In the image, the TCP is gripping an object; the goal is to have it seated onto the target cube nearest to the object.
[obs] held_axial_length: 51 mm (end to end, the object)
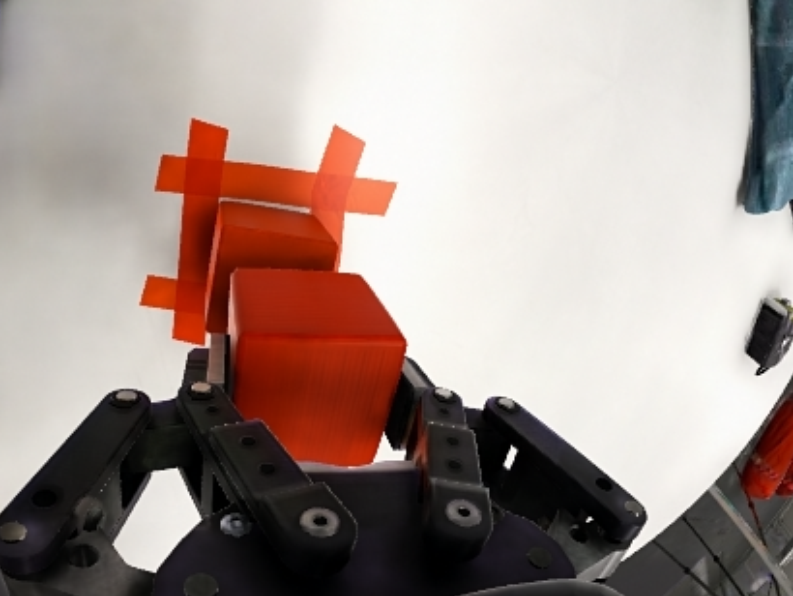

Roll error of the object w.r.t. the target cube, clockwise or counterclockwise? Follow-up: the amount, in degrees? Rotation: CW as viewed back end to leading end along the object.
7° counterclockwise
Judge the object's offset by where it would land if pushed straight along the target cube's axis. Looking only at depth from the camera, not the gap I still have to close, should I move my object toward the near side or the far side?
Toward the near side.
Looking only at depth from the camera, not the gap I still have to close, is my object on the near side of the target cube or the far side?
It's on the far side.
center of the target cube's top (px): [270, 291]
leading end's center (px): [292, 329]
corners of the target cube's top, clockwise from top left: [221, 224], [341, 244], [313, 349], [203, 335]
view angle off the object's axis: 30°
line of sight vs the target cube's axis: 24°
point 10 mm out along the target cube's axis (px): [273, 301]
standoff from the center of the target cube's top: 19.1 mm
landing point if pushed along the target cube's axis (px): [286, 308]
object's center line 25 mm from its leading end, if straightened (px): [302, 364]
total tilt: 1°
